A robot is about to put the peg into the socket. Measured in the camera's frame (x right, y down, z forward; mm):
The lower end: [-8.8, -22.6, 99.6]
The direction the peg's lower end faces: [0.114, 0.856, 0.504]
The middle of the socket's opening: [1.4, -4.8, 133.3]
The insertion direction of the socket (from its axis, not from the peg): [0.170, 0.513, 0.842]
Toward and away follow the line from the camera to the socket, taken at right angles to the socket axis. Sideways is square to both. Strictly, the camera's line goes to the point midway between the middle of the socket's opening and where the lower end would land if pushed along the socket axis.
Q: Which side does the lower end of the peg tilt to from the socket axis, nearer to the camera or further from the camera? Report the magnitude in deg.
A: nearer, 27°
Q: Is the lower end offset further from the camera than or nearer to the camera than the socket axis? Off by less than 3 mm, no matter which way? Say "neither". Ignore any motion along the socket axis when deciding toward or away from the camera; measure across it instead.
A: neither
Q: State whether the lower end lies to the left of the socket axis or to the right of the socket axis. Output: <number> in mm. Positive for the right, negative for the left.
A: -4
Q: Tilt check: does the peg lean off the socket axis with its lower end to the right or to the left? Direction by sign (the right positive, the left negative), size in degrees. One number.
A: -9
